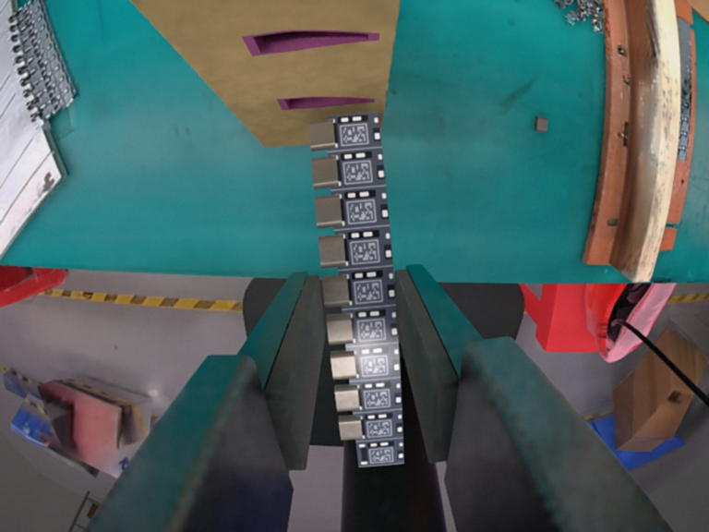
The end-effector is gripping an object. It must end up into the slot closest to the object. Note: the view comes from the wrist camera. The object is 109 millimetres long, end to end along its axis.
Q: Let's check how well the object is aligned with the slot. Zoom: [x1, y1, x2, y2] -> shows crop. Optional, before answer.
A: [150, 30, 510, 390]
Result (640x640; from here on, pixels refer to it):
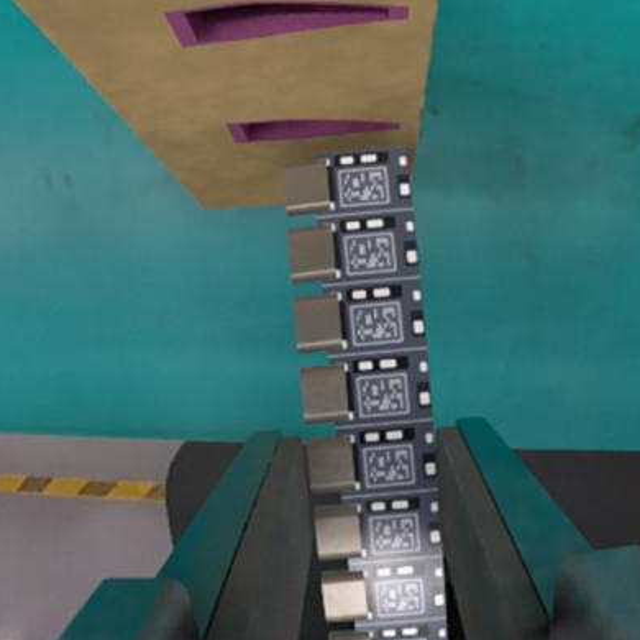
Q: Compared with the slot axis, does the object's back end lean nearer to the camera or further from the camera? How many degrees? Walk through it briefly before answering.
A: Leading end at [344, 151]
50 mm back along its center line: [377, 466]
If it were straight, that would be at [347, 470]
The difference has a component of 2.0 px further from the camera
At about 0.81 px/mm, that's 2.0 / 0.81 = 2.5 mm
Its back end leans asin(2.5 / 50) = 3° that way, so its leading end points nearer to the camera
Answer: 3° further
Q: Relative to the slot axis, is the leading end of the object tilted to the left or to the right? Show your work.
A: Leading end at [344, 151]
50 mm back along its center line: [377, 466]
If it were straight, that would be at [347, 470]
The difference has a component of 30.5 px to the right
At about 6.57 px/mm, that's 30.5 / 6.57 = 4.6 mm
Its back end leans asin(4.6 / 50) = 5° that way, so its leading end points to the left
Answer: Left
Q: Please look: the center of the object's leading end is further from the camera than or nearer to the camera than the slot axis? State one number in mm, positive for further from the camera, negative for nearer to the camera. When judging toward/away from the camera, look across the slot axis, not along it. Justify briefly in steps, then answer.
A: Leading end at [344, 151], slot at [314, 128]
Gap along the axis ≈ 4.6 mm
Pushed straight in, it lands at [344, 126]
Its miss has a component of 1.6 px nearer to the camera
Scale that way ≈ 2.72 px/mm
Offset = 1.6 / 2.72 = 0.6 mm
Answer: -0.6
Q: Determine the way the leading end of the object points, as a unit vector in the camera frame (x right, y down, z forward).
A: [-0.10, -0.99, -0.08]
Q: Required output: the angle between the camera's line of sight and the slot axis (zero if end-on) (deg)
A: 63
